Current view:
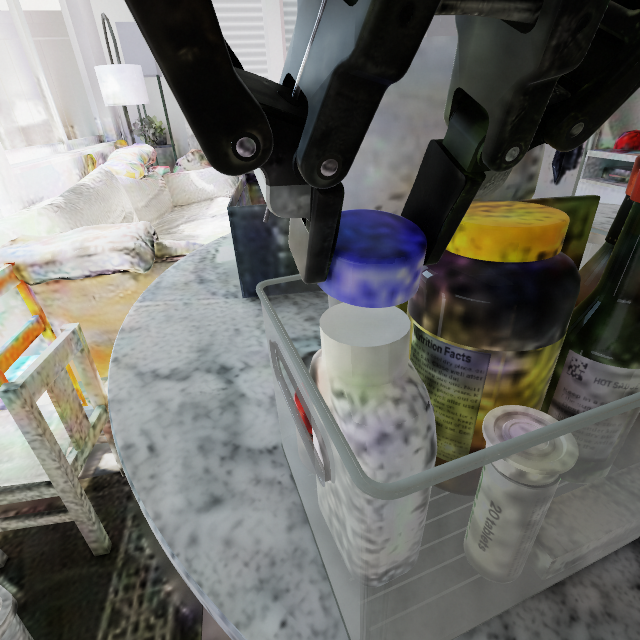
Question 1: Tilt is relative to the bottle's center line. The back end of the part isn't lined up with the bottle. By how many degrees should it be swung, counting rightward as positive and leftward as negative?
-5.0°

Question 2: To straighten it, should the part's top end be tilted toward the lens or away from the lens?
Away from the lens, 9.1 degrees.

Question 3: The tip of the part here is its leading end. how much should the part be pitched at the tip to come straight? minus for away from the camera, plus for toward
+9.1°
